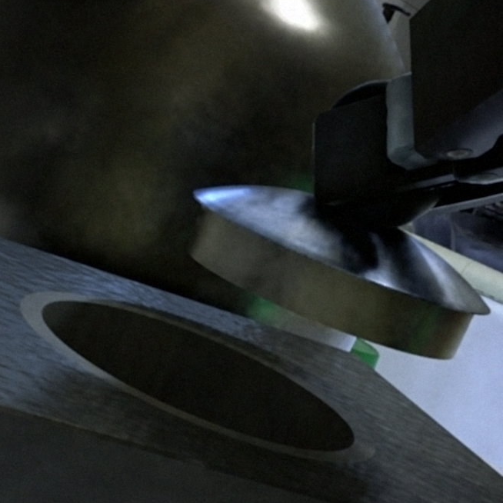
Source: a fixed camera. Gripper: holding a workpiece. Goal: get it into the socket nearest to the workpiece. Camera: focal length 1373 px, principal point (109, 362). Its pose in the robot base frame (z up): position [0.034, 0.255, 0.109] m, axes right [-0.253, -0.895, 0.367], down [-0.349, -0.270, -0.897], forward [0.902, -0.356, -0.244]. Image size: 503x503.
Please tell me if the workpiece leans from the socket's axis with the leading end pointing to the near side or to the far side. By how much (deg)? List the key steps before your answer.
If it were straight, the workpiece would be seen about 82° from end-on
It's seen about 82° from end-on
Its tail end leans 82 - 82 = 0°
=> 0 degrees
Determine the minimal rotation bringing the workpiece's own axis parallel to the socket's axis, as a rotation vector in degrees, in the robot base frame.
[1, -1, 0]
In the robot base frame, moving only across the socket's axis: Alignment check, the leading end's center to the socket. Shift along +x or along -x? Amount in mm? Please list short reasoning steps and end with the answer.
Move right ≈ -18.9 mm, along [-0.45, -0.89, 0.00]
Move to the far side ≈ -24.2 mm, along [0.89, -0.45, 0.00]
x: -18.9 × -0.45 + -24.2 × 0.89 = -13.0 mm
=> -x, 13.0 mm
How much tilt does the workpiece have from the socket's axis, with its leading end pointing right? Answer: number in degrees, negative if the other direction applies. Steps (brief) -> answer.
Leading end at (319, 299)
20 mm back along its center line: (352, 221)
If it were straight, that would be at (354, 221)
The difference has a component of 1.5 px left
At about 4.31 px/mm, that's 1.5 / 4.31 = 0.3 mm
Its tail end leans asin(0.3 / 20) = 1° that way, so its leading end points right
=> 1
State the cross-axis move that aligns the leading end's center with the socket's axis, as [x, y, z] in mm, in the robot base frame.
[-13.0, 27.8, 0.0]
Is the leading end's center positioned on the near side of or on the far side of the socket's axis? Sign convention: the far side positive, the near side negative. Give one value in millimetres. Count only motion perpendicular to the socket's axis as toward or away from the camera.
24.2
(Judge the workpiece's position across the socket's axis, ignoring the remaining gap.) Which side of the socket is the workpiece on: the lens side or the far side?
the far side
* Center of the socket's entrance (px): (198, 371)
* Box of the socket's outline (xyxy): [41, 300, 354, 451]
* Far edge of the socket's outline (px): (216, 341)
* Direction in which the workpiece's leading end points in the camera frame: [-0.35, 0.91, 0.23]
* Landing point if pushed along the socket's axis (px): (282, 382)
